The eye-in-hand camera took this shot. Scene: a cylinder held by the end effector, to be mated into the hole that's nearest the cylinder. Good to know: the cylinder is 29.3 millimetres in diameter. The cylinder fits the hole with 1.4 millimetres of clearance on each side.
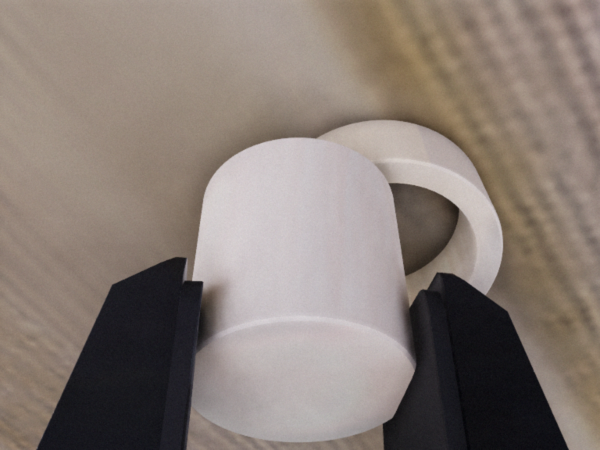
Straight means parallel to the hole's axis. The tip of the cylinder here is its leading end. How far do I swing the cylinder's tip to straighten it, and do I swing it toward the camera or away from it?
11.0°, away from the camera

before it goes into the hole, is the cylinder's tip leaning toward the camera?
yes

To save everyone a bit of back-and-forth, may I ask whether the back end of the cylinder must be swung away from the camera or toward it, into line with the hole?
Toward

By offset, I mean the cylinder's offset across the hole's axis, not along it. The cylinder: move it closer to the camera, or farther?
Farther

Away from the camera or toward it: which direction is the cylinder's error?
Toward the camera.

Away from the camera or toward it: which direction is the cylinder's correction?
Away from the camera.

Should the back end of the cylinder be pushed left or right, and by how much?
Right, 2.1°

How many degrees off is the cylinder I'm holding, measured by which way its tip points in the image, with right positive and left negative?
2.1°

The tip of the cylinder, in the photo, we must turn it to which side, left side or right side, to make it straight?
left

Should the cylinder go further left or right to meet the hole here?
right

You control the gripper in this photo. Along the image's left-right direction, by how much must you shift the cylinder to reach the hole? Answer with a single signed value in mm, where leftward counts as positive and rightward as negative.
-12.8 mm

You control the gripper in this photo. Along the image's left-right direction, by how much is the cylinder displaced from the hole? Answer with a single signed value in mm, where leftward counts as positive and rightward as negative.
+12.8 mm
